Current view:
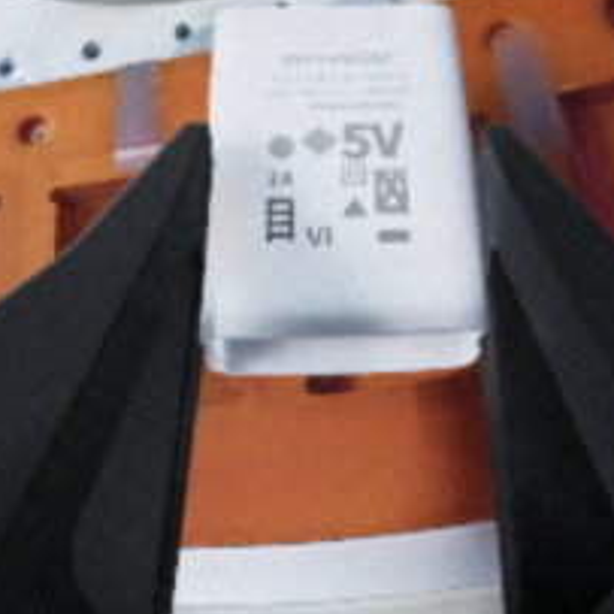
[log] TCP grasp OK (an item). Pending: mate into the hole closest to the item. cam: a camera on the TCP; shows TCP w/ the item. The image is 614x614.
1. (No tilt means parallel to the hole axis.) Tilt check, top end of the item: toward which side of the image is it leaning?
Right

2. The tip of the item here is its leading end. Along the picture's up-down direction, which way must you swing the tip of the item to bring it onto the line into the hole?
Upward

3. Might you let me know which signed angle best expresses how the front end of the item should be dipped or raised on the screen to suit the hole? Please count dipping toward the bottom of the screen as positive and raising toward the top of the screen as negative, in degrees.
-2°

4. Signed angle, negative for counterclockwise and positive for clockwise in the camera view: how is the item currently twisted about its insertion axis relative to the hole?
4°

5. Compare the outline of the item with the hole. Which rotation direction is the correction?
Counterclockwise

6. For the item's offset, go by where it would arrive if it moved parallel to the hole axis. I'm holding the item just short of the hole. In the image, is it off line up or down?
down

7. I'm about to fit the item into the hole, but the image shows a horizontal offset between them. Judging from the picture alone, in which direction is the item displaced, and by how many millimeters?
Left, 4 mm.

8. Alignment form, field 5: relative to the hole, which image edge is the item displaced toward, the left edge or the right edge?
Left edge

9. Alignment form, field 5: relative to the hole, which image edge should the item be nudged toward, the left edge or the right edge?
Right edge
